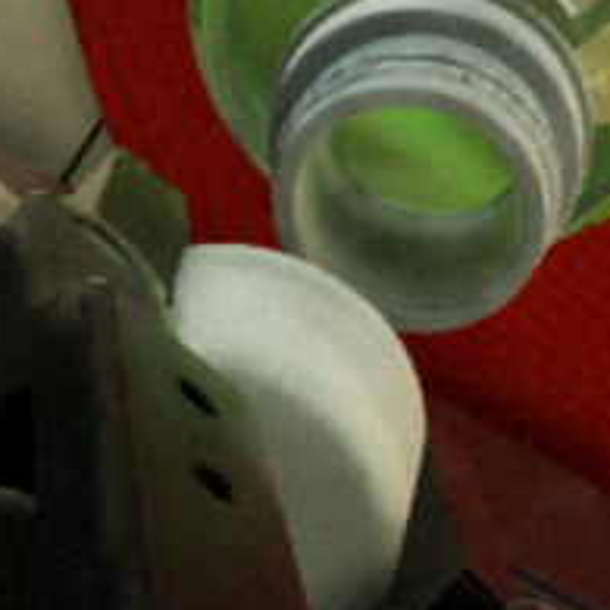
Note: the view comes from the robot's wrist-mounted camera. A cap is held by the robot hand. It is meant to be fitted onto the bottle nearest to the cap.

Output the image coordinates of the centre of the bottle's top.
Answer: [407, 214]
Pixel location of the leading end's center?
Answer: [241, 404]
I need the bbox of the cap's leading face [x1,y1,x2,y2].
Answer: [62, 237, 426, 558]
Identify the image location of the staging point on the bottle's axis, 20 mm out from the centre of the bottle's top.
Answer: [377, 321]
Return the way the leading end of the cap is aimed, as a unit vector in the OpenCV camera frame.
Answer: [0.17, -0.42, 0.89]
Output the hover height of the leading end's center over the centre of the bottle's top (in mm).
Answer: 27.8 mm
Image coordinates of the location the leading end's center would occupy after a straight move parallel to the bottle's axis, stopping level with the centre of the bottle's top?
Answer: [300, 246]
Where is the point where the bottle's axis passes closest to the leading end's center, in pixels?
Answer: [364, 370]
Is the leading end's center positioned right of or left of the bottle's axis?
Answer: Left
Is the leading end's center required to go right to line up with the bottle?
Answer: Yes
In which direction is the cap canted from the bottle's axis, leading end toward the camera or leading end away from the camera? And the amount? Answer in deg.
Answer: Away, 1°
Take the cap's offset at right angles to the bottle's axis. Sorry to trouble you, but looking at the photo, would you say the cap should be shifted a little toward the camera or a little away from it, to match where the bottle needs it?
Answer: toward
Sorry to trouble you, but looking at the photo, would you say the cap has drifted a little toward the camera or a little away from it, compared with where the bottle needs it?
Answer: away
